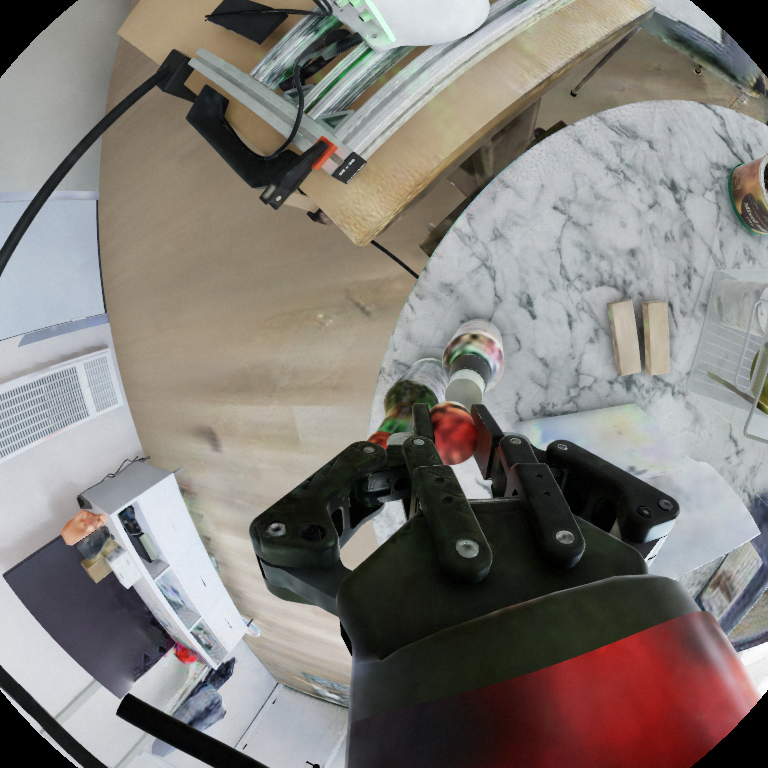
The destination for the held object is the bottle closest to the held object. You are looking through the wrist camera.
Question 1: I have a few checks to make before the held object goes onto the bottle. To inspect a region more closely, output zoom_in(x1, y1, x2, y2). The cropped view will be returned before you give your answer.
zoom_in(390, 360, 510, 480)
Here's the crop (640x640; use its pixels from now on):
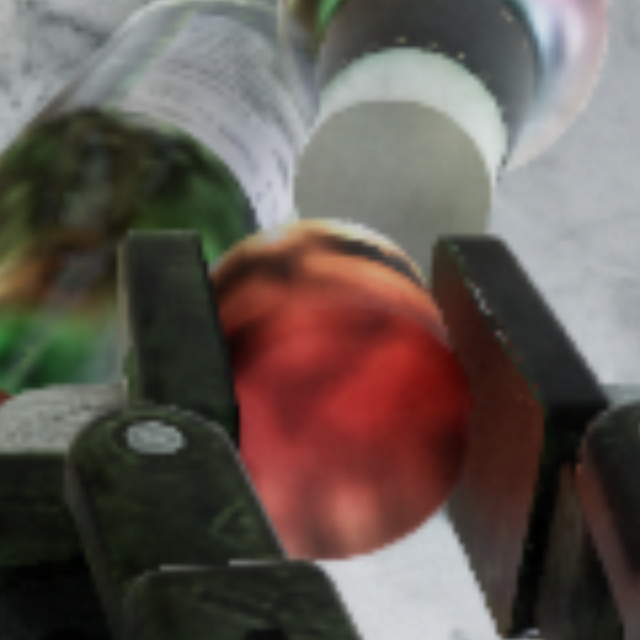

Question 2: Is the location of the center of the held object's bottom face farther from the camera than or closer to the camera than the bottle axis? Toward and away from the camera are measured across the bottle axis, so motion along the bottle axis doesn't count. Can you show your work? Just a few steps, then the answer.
Leading end at (307, 340), bottle at (392, 195)
Gap along the axis ≈ 21.9 mm
Pushed straight on, it lands at (336, 257)
Its miss has a component of 75.4 px farther from the camera
Scale that way ≈ 8.9 px/mm
Offset = 75.4 / 8.9 = 8.5 mm
Answer: farther

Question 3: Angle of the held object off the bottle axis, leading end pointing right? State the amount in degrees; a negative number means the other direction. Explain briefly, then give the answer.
Leading end at (307, 340)
10 mm back along its center line: (323, 387)
If it were straight, that would be at (291, 385)
The difference has a component of 31.6 px right
At about 11.06 px/mm, that's 31.6 / 11.06 = 2.9 mm
Its tail end leans asin(2.9 / 10) = 17° that way, so its leading end points left
Answer: -17

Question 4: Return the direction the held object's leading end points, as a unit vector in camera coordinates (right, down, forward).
[0.02, -0.31, 0.95]
